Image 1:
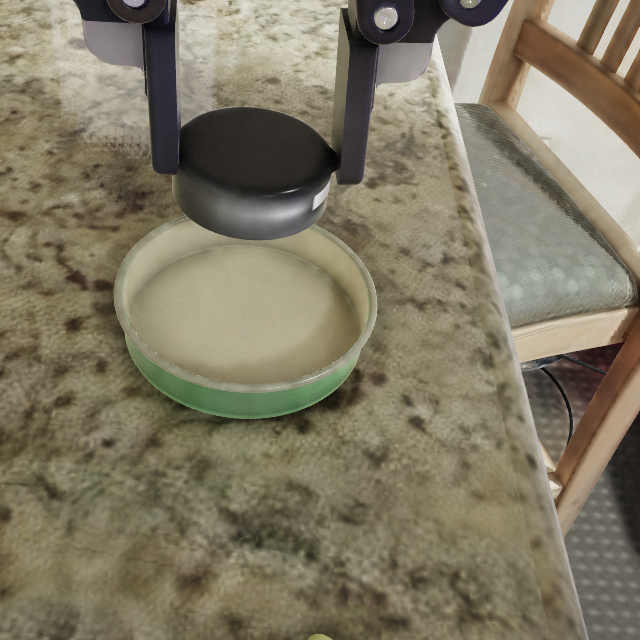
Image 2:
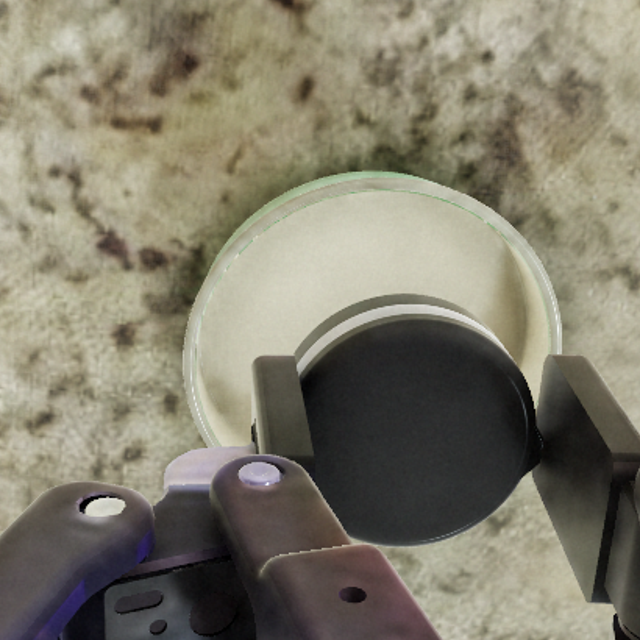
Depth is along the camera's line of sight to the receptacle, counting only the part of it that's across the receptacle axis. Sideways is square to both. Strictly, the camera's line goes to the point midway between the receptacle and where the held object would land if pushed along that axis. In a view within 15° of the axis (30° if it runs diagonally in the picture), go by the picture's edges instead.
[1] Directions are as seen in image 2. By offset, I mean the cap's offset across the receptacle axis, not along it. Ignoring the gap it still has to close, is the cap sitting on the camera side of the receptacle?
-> Yes
